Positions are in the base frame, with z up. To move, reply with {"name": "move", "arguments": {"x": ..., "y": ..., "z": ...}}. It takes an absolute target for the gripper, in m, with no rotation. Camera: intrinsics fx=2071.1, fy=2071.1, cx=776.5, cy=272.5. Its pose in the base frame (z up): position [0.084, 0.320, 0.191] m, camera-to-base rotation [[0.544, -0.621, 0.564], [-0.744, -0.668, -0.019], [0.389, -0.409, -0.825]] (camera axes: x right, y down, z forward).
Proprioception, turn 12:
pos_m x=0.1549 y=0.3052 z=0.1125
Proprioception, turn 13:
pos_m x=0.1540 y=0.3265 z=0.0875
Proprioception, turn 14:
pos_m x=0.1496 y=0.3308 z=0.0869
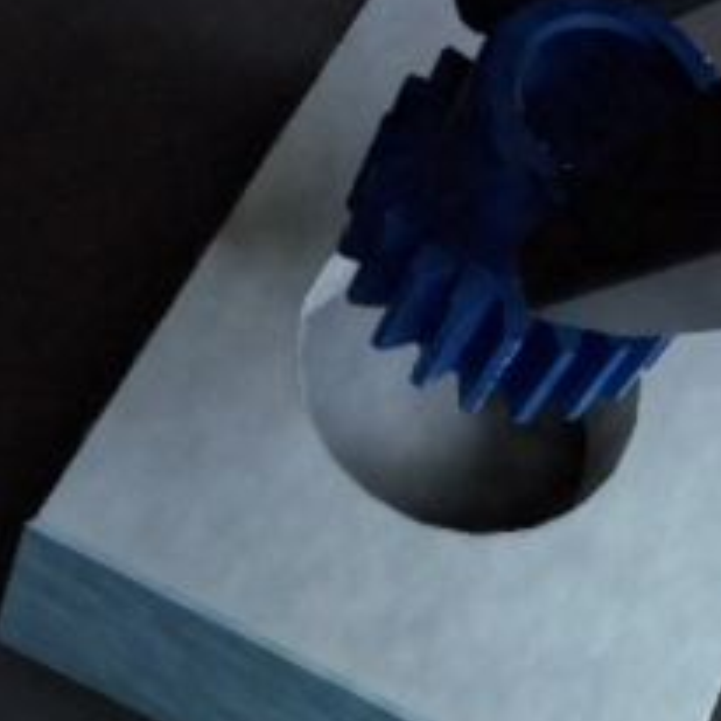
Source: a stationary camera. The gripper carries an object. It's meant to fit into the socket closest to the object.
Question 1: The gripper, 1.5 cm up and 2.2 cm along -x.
{"name": "move", "arguments": {"x": 0.1276, "y": 0.3308, "z": 0.1019}}

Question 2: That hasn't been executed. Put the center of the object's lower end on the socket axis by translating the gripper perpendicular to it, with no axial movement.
{"name": "move", "arguments": {"x": 0.1499, "y": 0.3290, "z": 0.0869}}
